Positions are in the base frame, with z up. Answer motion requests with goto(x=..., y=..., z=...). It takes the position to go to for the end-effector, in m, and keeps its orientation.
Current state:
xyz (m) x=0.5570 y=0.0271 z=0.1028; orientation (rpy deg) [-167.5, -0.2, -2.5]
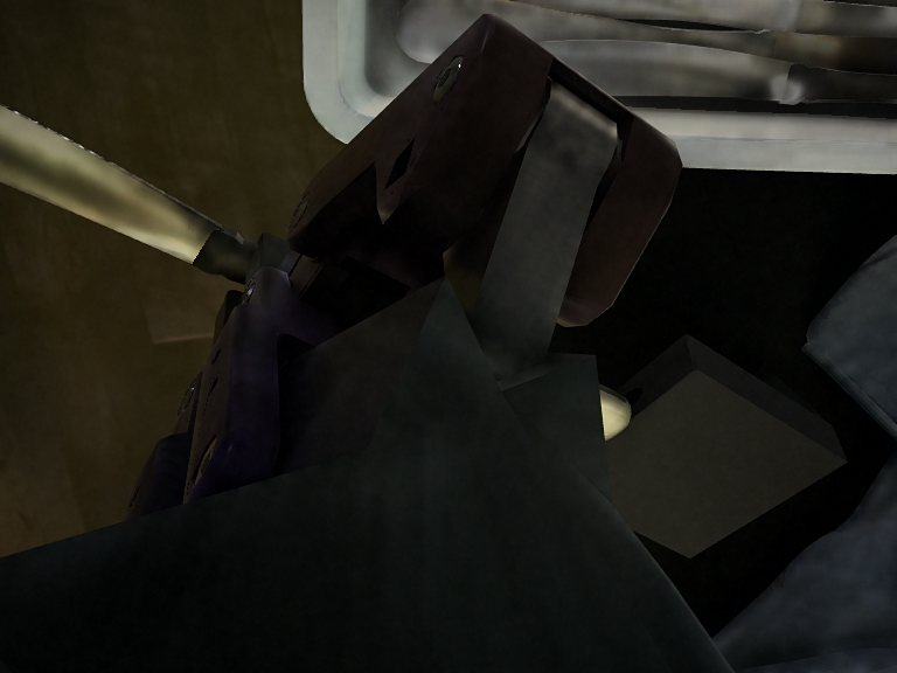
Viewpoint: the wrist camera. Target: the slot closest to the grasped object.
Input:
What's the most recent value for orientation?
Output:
[-167.5, -0.2, -2.5]
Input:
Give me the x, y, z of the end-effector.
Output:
x=0.5570 y=0.0271 z=0.1028
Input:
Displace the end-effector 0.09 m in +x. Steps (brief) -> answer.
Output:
Now at x=0.5570 y=0.0271 z=0.1028
Move by x=0.0900 y=0.0000 z=0.0000
x: 0.5570 + 0.0900 = 0.6470
y: 0.0271 + 0.0000 = 0.0271
z: 0.1028 + 0.0000 = 0.1028
So: goto(x=0.6470, y=0.0271, z=0.1028)
